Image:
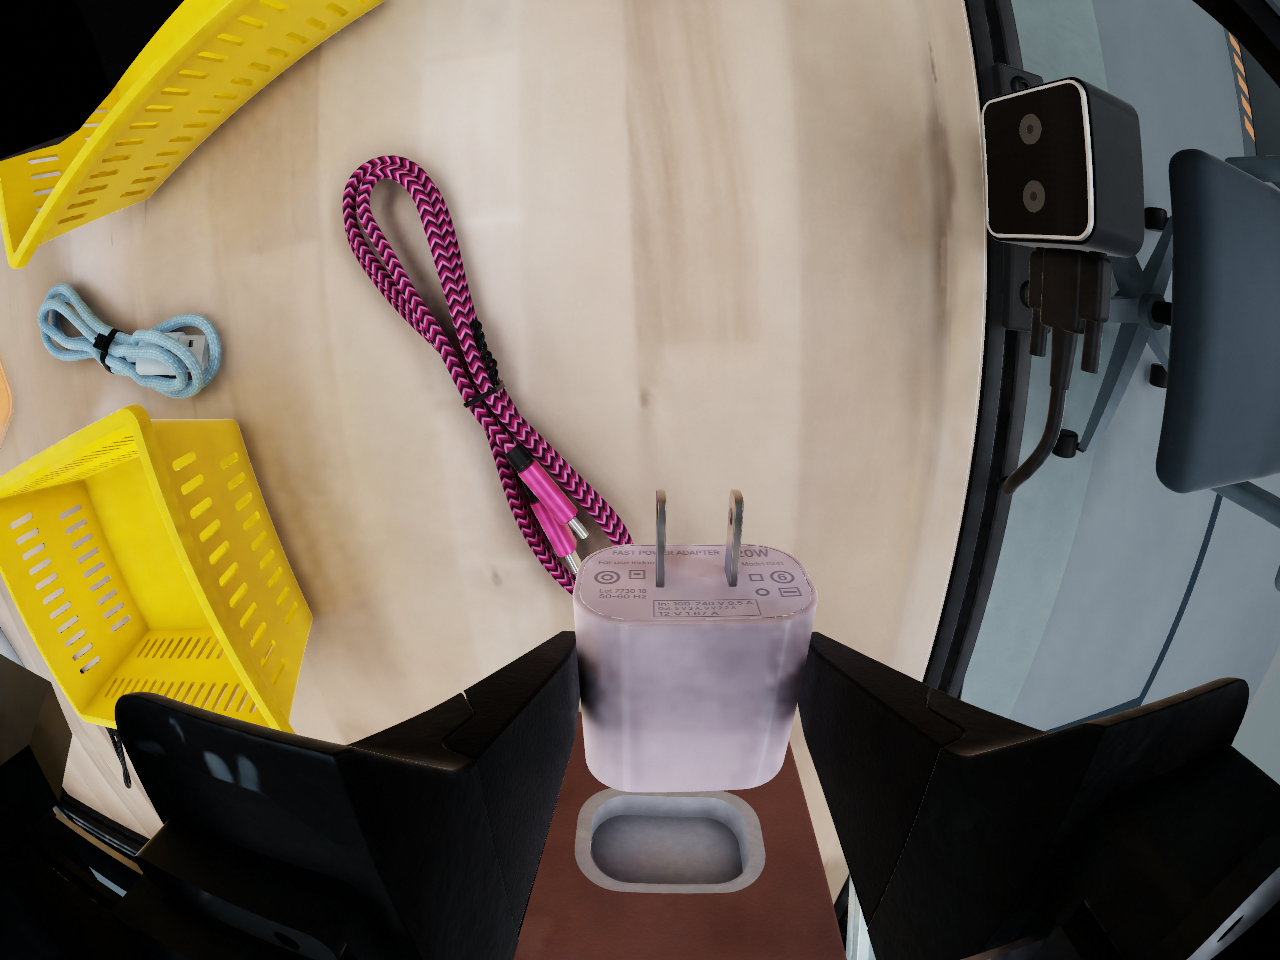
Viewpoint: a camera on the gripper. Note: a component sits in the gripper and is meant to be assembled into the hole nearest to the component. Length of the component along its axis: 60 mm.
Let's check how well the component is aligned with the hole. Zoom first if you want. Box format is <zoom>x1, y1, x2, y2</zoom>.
<zoom>340, 240, 1060, 960</zoom>
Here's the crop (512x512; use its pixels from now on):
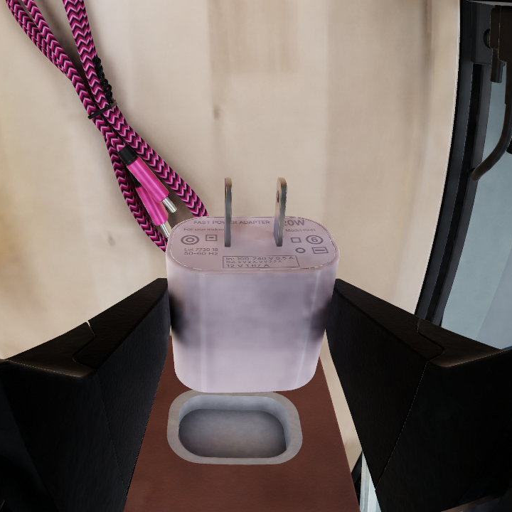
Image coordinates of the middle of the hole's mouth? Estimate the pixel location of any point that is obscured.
(235, 425)
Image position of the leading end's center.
(245, 358)
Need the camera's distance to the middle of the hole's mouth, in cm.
17.9 cm
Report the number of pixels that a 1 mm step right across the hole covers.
2.3
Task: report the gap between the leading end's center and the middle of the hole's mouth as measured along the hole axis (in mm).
57.3 mm
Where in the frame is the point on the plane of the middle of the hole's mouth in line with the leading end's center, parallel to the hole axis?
(226, 447)
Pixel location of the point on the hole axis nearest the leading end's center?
(255, 333)
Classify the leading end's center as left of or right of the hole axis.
left
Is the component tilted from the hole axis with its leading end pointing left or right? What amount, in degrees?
right, 5°
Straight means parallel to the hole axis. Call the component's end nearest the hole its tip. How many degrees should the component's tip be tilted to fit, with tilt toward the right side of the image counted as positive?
-5°
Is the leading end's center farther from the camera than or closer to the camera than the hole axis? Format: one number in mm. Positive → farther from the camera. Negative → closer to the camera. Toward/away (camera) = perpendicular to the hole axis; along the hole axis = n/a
-12.3
